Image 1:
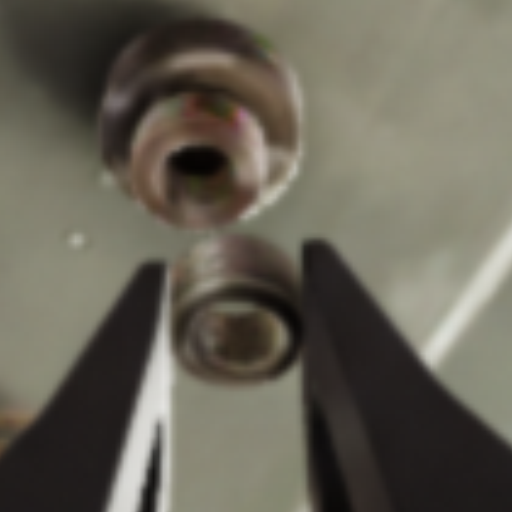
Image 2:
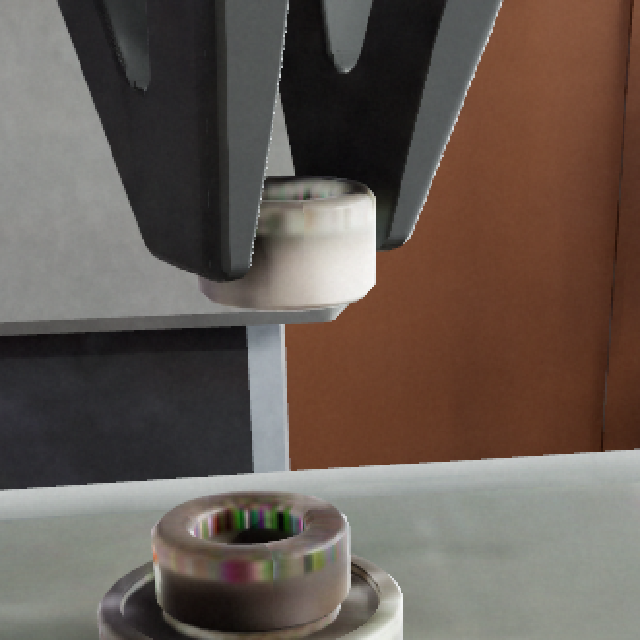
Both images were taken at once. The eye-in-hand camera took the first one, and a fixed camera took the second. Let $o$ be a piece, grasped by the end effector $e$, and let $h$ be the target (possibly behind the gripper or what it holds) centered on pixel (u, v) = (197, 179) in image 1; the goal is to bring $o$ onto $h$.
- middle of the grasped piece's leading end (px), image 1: (235, 282)
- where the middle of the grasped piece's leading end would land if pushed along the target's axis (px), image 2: (293, 507)
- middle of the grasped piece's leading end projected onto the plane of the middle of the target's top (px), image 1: (234, 176)
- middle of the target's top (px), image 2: (249, 520)
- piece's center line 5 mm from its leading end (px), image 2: (285, 236)

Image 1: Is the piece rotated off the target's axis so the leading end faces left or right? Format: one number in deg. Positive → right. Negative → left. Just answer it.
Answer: -1
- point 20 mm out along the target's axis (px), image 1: (192, 281)
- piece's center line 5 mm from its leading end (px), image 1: (235, 314)
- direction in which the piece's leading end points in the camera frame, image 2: [0.03, 0.88, 0.48]
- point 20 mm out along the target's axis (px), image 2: (238, 309)
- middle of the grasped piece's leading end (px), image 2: (286, 292)

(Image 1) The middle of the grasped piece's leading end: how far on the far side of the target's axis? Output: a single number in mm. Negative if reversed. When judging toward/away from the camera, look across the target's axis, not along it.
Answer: -0.7

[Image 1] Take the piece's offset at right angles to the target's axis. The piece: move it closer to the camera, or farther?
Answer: Farther

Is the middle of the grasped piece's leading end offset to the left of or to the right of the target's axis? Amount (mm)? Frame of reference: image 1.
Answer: right, 5.1 mm

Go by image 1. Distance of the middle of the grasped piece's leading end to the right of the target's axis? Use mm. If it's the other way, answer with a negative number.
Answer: 5.1
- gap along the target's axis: 20.6 mm
